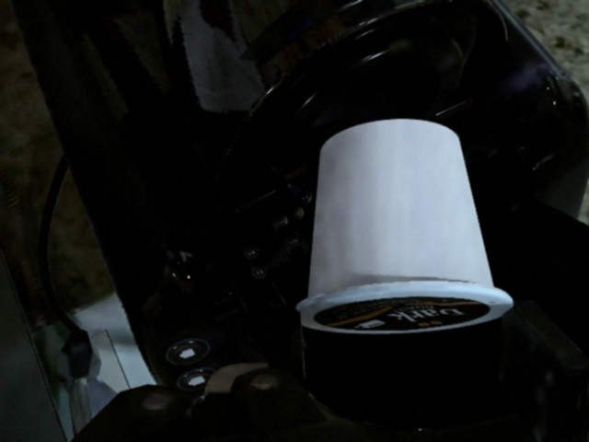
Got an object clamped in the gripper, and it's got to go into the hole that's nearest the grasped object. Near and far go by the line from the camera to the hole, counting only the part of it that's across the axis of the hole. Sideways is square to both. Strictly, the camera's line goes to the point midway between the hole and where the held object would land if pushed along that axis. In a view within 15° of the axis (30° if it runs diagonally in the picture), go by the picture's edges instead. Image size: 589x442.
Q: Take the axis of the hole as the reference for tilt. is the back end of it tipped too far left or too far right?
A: left
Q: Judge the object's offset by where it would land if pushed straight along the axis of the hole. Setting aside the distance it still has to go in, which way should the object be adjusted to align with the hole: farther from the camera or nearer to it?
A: Farther
